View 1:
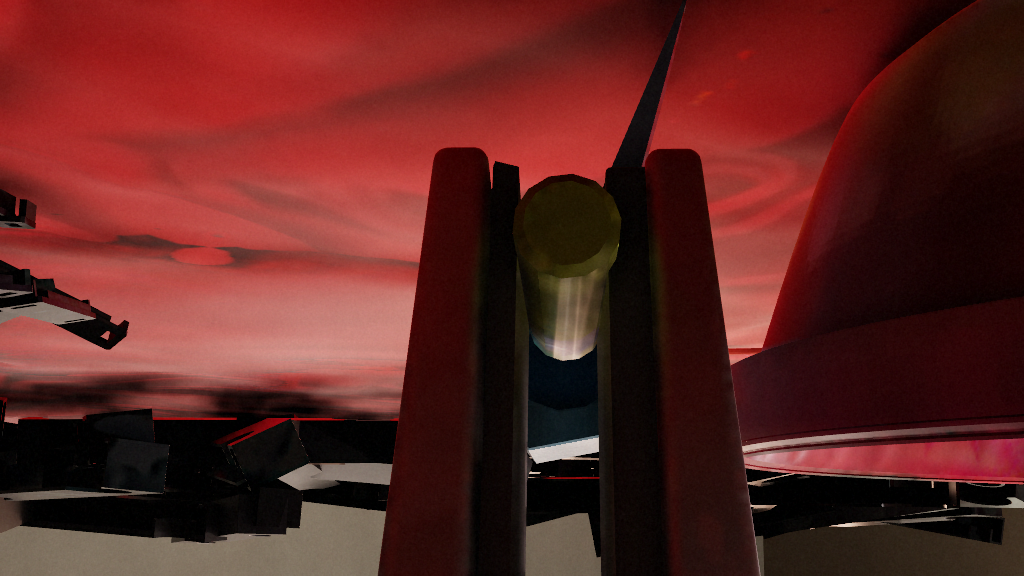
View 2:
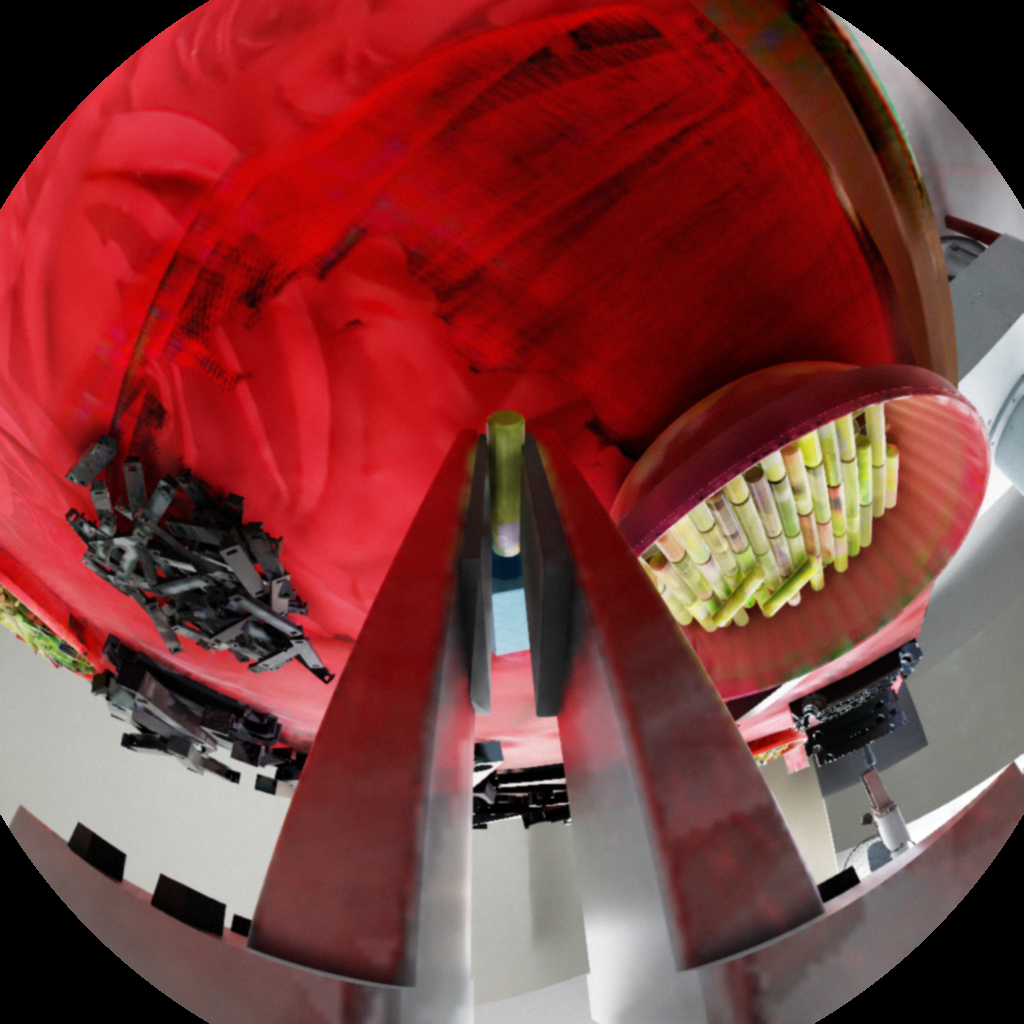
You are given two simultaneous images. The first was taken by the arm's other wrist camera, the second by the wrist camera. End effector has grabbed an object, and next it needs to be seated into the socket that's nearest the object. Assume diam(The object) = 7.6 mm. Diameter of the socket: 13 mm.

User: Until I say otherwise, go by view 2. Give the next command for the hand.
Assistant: It's lined up and straight, so push it straight in.
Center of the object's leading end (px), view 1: x=566, y=324
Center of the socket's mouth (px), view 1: x=564, y=346
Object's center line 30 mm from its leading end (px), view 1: x=566, y=248
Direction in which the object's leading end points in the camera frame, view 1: [0.05, 0.22, 0.97]
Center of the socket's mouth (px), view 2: x=506, y=559
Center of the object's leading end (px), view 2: x=507, y=547
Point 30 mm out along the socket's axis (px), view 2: x=505, y=464
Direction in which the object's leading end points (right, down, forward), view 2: [0.00, 0.74, 0.68]
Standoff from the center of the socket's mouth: 0.2 cm
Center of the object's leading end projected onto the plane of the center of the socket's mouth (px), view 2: x=507, y=554
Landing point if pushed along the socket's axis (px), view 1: x=566, y=328
